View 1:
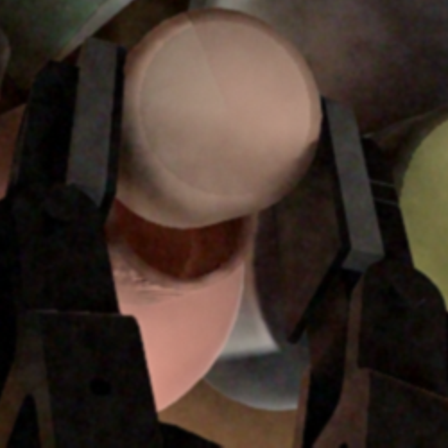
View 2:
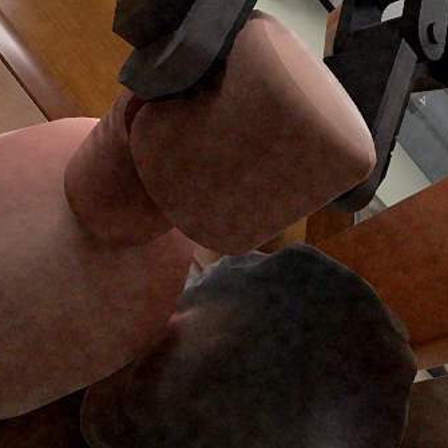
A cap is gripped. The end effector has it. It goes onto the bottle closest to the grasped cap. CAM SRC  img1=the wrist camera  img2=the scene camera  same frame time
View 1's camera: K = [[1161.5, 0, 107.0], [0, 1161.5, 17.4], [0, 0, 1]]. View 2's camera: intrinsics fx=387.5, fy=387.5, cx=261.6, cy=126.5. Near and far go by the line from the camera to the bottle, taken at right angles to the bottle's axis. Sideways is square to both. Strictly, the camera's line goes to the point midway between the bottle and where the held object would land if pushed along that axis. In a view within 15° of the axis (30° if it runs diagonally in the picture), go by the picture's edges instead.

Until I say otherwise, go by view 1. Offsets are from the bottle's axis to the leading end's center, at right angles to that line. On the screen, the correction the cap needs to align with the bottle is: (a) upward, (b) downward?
(b) downward

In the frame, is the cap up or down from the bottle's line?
It's up from the line in the frame.

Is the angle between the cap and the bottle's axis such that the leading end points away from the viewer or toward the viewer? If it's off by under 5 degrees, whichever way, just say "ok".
Away

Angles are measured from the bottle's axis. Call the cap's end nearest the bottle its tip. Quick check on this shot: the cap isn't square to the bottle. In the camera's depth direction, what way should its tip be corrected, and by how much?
Toward the camera, 10°

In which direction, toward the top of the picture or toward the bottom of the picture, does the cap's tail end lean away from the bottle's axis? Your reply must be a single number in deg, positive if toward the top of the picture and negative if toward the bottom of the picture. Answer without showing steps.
-1

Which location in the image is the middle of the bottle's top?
[182, 205]

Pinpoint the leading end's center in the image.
[182, 133]

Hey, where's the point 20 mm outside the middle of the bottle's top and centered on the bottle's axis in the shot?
[227, 182]

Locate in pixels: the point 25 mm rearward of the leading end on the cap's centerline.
[221, 109]

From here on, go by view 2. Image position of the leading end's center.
[207, 171]

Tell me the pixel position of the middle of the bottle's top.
[181, 134]

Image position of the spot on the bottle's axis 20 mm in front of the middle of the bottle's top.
[240, 78]

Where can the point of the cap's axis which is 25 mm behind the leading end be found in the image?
[308, 91]

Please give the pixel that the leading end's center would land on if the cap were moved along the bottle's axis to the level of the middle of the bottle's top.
[190, 185]

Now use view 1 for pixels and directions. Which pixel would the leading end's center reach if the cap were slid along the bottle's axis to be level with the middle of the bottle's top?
[171, 140]
